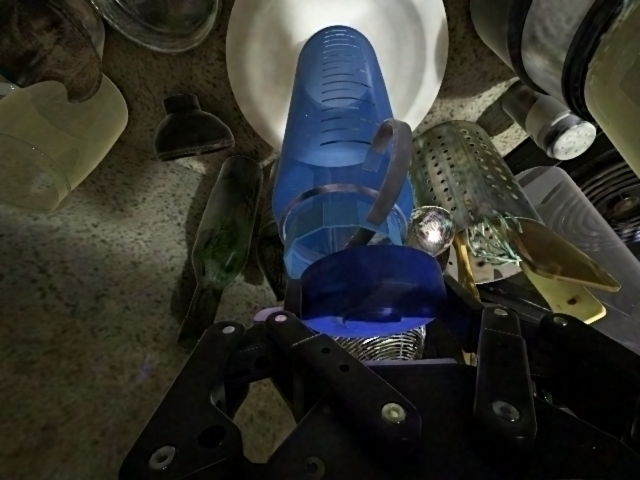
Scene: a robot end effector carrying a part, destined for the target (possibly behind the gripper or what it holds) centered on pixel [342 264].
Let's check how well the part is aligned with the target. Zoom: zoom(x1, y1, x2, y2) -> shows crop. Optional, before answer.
zoom(230, 160, 530, 460)
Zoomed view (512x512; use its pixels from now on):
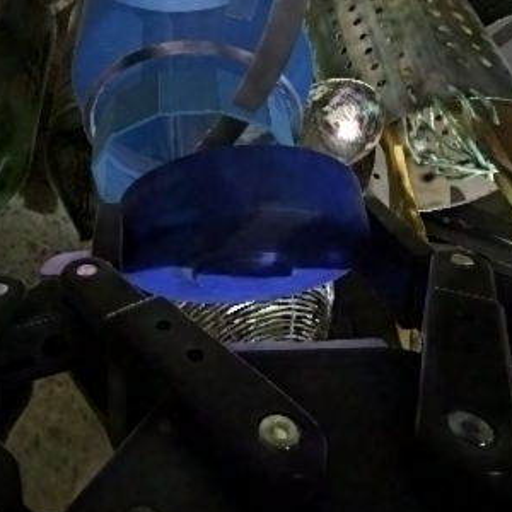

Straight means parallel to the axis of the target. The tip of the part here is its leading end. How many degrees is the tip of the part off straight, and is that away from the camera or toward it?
5°, toward the camera

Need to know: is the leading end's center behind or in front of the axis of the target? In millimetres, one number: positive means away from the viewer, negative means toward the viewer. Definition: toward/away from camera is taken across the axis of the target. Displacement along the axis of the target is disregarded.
-0.4

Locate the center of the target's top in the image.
(192, 178)

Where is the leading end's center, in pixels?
(237, 205)

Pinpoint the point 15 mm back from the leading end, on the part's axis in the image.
(243, 250)

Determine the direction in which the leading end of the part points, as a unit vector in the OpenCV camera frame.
[-0.03, -0.82, 0.57]

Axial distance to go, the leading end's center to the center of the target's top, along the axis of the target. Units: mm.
11.6 mm

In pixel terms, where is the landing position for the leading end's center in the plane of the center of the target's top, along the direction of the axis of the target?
(233, 174)
